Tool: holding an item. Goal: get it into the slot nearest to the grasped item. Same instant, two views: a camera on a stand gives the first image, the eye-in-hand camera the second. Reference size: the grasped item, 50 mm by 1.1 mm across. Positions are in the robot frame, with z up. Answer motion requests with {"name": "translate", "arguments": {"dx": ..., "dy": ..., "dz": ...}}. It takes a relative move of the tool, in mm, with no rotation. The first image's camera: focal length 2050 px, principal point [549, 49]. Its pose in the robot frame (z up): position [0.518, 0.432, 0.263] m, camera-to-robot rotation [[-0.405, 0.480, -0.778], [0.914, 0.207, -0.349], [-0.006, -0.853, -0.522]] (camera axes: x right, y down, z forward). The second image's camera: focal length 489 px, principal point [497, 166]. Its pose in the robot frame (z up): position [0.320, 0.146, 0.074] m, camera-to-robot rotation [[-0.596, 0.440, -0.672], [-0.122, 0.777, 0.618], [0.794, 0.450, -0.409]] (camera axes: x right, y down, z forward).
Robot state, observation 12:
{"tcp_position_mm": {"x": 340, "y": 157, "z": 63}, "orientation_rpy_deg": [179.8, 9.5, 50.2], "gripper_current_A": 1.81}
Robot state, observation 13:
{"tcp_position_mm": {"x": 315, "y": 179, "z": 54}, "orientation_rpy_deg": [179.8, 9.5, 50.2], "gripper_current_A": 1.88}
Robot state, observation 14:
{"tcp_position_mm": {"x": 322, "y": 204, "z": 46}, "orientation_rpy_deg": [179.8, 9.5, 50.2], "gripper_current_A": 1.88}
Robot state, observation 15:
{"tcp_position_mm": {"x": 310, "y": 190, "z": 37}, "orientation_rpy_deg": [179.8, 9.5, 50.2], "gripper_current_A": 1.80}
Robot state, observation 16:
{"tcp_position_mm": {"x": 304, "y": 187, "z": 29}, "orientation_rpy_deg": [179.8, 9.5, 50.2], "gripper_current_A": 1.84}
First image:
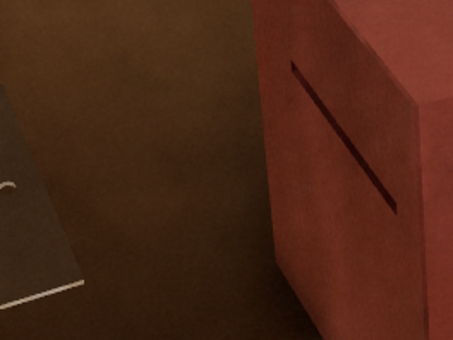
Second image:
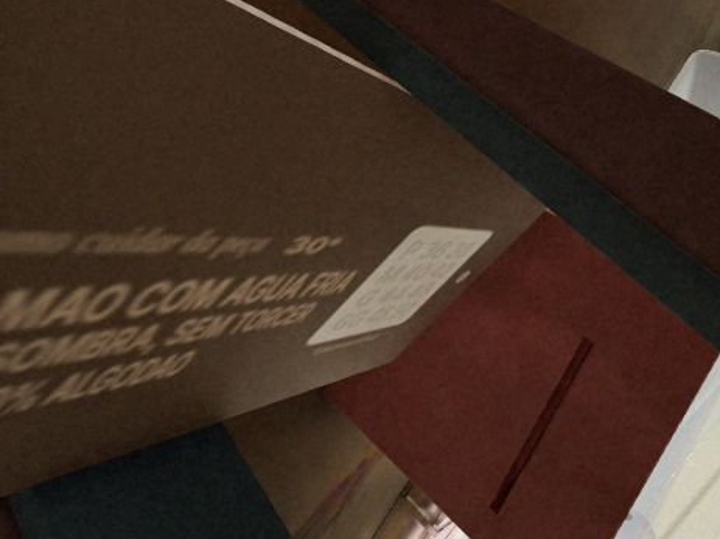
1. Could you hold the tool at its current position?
{"name": "translate", "arguments": {"dx": 0, "dy": 0, "dz": 0}}
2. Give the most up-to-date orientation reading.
[179.8, 9.5, 50.2]
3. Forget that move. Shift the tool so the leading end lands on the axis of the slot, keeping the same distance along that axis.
{"name": "translate", "arguments": {"dx": 23, "dy": 28, "dz": 18}}
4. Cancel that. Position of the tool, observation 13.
{"x": 315, "y": 179, "z": 54}
